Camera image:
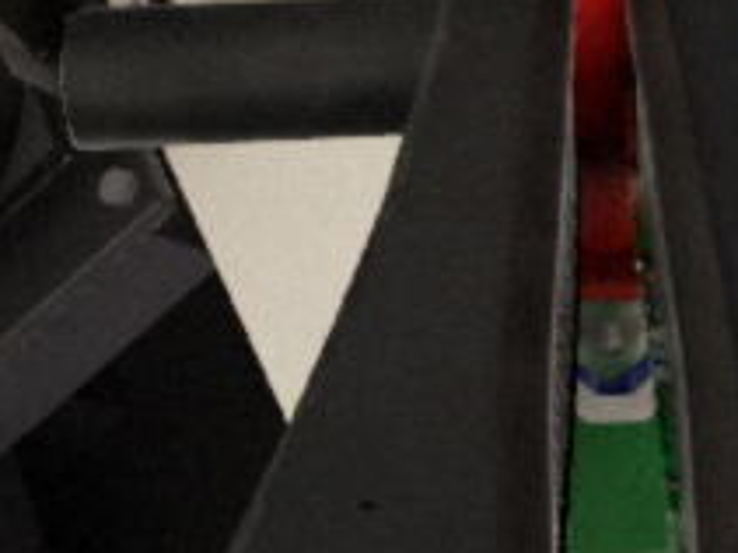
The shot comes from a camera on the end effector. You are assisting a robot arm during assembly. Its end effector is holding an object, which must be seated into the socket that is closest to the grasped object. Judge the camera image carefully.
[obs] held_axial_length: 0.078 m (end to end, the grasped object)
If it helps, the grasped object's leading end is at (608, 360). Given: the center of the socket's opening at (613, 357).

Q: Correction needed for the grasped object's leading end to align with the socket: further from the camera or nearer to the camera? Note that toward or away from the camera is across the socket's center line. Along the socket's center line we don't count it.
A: further
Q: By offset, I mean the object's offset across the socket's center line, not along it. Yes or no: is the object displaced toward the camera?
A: Yes
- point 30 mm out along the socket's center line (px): (600, 149)
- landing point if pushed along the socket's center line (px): (609, 378)
